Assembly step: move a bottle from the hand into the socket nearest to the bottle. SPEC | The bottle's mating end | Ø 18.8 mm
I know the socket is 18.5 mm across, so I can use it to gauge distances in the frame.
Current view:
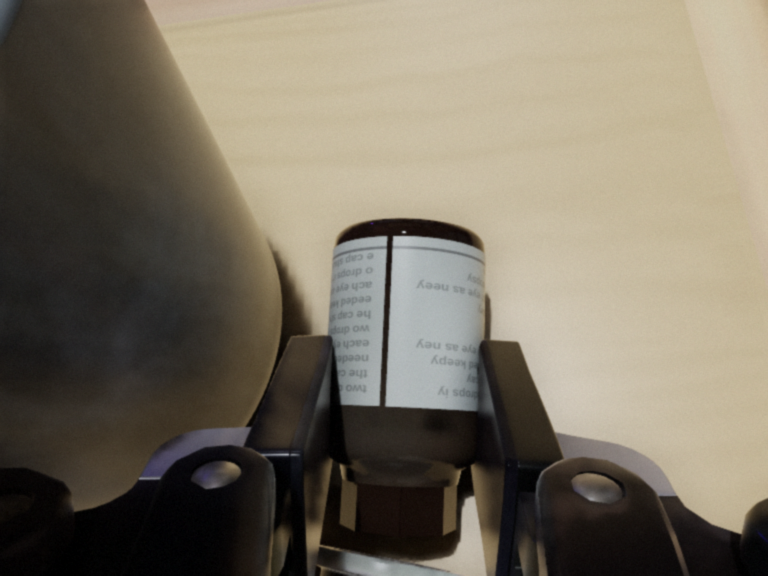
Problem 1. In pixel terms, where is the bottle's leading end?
(397, 526)
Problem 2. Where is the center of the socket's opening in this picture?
(391, 559)
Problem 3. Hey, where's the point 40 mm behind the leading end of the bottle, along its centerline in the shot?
(407, 278)
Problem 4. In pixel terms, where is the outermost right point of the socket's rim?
(453, 572)
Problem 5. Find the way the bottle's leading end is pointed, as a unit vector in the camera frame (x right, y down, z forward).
[-0.05, 0.98, -0.19]
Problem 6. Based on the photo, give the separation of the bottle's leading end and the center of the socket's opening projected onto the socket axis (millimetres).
4.9 mm
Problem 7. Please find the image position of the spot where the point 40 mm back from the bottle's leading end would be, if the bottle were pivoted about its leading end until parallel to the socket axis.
(437, 293)
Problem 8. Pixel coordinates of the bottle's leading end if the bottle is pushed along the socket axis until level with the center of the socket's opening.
(392, 559)
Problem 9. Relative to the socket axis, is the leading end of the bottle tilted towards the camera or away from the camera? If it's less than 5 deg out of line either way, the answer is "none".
Away
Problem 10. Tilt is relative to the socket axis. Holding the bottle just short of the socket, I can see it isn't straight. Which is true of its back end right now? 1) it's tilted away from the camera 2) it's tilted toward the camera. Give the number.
2
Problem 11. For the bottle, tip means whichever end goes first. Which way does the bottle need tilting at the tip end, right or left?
Left
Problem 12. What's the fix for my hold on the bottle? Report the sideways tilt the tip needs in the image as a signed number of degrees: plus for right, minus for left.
-8°
